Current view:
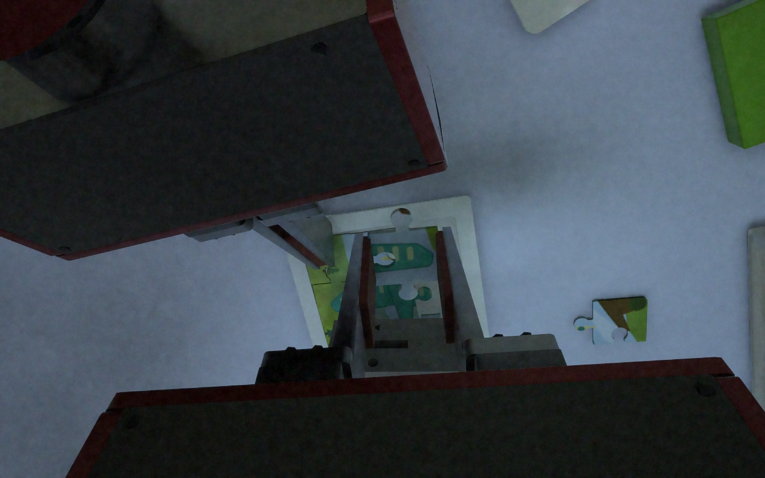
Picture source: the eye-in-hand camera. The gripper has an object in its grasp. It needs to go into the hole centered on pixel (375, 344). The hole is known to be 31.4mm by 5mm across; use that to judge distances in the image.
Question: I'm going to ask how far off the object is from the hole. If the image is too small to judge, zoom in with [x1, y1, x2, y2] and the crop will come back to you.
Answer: [290, 170, 530, 410]
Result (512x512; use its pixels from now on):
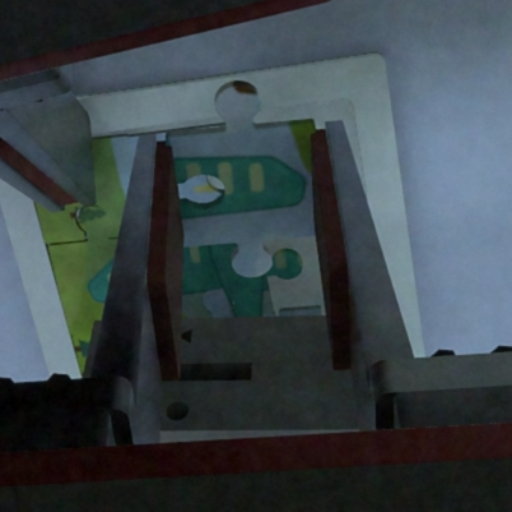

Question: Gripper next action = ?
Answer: Turn the object 6.1 degrees clockwise, as seen from its tail end. Move the object 18.6 mm left. Then slide it straight in.

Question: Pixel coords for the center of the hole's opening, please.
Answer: [181, 372]

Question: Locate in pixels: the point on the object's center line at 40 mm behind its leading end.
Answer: [239, 122]

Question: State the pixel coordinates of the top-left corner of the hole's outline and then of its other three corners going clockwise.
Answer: [114, 364], [252, 362], [251, 380], [111, 382]

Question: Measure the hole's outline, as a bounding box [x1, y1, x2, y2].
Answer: [111, 362, 252, 382]

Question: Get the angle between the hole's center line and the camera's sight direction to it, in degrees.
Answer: 41.3 degrees

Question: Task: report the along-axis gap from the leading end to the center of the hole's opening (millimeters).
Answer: 26.1 mm

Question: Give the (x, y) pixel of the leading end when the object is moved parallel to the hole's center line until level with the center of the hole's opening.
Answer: [263, 357]

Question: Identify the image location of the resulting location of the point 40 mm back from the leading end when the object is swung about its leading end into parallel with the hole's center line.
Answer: [234, 122]
